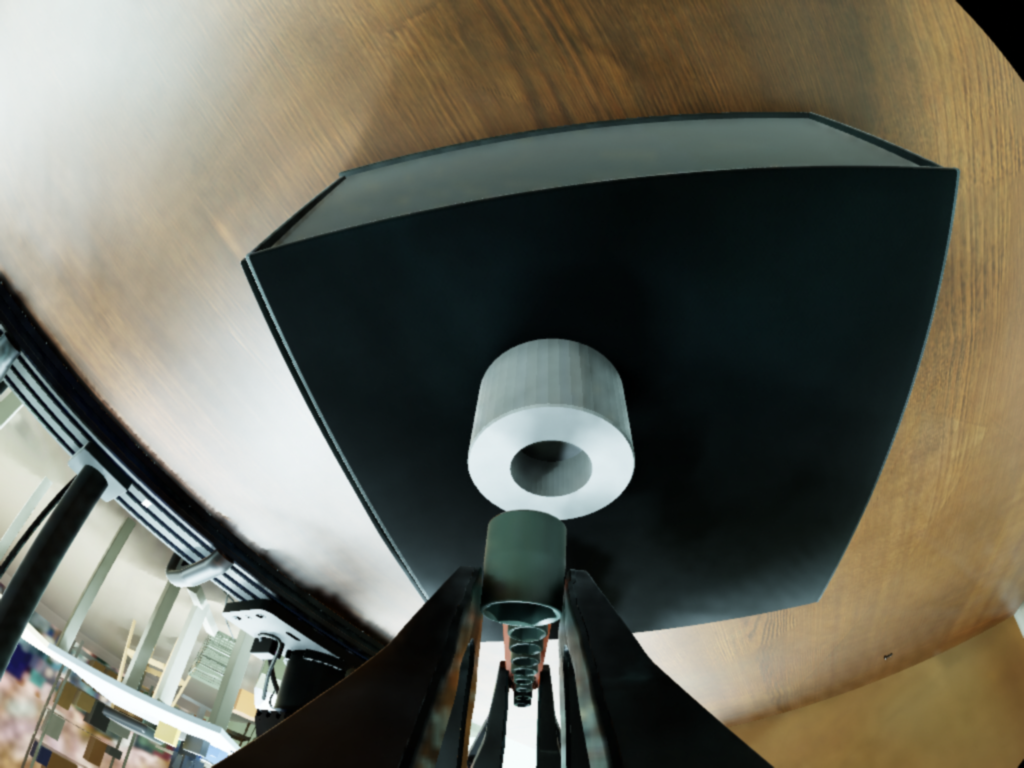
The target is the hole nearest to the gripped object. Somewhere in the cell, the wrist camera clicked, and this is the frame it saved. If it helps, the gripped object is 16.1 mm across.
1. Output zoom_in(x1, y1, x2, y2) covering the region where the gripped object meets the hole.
zoom_in(400, 350, 690, 640)
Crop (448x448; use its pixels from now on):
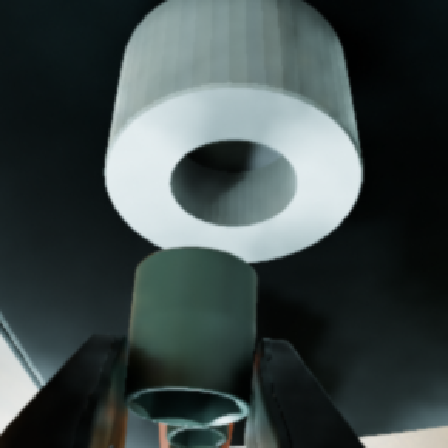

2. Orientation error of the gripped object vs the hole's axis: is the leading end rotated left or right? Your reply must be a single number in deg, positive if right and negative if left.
+1

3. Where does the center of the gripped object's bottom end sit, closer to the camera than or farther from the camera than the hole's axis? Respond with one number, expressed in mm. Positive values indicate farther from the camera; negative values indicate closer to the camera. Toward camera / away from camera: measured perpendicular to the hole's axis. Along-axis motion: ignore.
+2

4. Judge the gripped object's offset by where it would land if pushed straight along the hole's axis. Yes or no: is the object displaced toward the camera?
No

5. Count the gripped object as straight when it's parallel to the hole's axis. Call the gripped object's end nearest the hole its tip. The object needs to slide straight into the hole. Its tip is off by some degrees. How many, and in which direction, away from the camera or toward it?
9 degrees, toward the camera.

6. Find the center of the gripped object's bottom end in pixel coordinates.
[196, 273]

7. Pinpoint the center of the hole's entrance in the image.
[233, 185]

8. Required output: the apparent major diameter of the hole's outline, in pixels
127

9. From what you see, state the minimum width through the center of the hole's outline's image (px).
87

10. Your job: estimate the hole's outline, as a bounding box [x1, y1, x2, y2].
[170, 139, 297, 226]

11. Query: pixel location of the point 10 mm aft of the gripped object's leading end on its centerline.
[191, 342]

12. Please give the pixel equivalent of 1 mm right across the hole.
7.0

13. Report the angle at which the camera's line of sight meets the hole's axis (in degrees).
47

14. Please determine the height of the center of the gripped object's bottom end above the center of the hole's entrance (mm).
14

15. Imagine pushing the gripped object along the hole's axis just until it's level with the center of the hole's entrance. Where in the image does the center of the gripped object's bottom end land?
[200, 194]

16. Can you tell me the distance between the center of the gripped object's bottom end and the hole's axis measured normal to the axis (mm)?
5
